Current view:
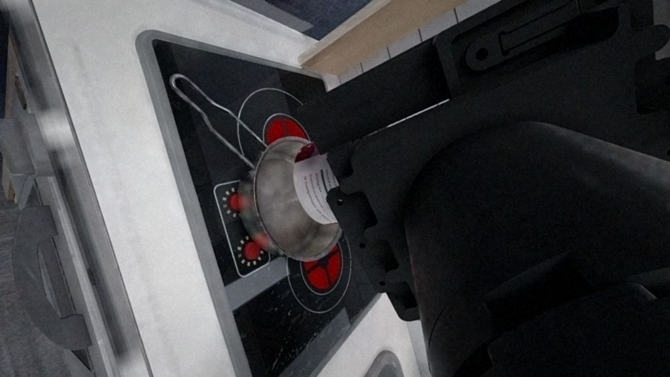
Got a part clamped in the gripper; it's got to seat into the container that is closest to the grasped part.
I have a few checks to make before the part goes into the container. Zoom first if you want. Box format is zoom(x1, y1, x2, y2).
zoom(190, 90, 420, 320)
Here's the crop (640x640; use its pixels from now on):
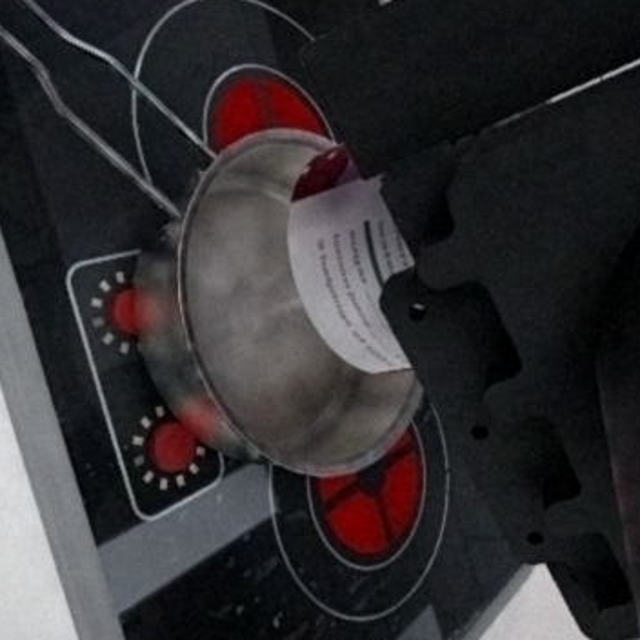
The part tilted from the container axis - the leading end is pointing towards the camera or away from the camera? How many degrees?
Towards, 1°
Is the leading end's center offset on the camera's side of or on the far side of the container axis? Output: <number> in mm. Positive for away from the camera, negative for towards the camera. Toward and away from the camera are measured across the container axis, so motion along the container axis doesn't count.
4.4
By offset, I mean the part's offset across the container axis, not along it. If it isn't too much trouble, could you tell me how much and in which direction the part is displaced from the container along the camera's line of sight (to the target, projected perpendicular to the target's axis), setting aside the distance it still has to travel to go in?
4.4 mm away from the camera
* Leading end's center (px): (371, 258)
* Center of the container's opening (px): (327, 296)
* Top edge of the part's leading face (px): (342, 146)
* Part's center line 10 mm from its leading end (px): (399, 250)
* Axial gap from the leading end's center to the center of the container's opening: 15.3 mm
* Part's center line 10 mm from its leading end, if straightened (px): (399, 250)
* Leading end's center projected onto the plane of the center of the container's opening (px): (331, 269)
